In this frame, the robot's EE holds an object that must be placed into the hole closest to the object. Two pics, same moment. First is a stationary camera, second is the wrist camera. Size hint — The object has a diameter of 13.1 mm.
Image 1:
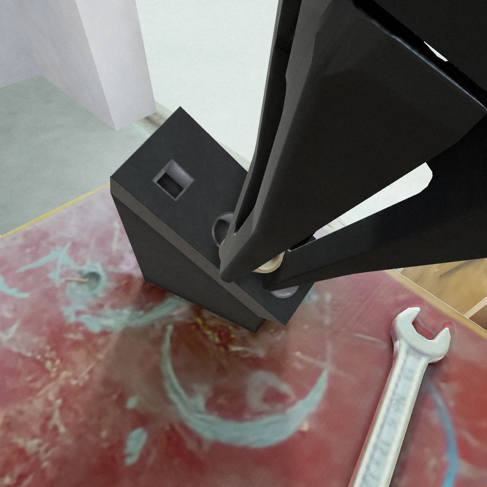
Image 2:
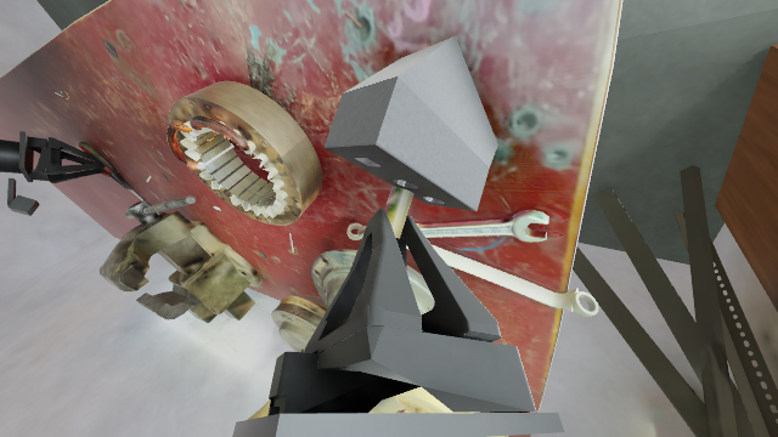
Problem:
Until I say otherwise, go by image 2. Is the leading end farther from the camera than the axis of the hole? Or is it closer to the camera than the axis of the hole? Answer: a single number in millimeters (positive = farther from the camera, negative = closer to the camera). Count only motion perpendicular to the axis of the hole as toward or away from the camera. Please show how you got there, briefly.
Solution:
Image 2: leading end at x=402, y=190, hole at x=405, y=184
Image 1: leading end at x=235, y=252, hole at x=231, y=232
Let g be the gap along the axis, d the offset away from image 2's camera, and s the offset to the right in image 2
s ≈ -0.1 mm
In image 2 it looks 3.9 mm out along the axis: 0.97 g + 0.22 d = 3.9
In image 1 it looks 7.7 mm across the axis (down is positive): 0.99 d + 0.16 s = 7.7
Solving: g = 2.3 mm, d = 7.8 mm
Final answer: 7.8

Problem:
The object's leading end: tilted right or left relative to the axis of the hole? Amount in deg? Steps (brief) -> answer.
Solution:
Leading end at x=402, y=190
20 mm back along its center line: x=392, y=223
If it were straight, that would be at x=392, y=223
The difference has a component of 0.1 px left
At about 1.75 px/mm, that's 0.1 / 1.75 = 0.1 mm
Its rear end leans asin(0.1 / 20) = 0° that way
Final answer: 0 deg
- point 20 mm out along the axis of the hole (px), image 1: x=251, y=226
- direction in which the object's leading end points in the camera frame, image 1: [-0.36, 0.03, 0.93]
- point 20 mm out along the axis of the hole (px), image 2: x=394, y=218
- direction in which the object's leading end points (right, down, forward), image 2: [0.30, -0.95, 0.06]
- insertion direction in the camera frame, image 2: [0.30, -0.95, 0.08]
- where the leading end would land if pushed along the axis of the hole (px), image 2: x=403, y=186
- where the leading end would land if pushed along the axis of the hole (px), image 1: x=233, y=252

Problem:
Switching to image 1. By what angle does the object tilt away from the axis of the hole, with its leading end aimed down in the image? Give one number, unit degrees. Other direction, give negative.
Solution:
-1
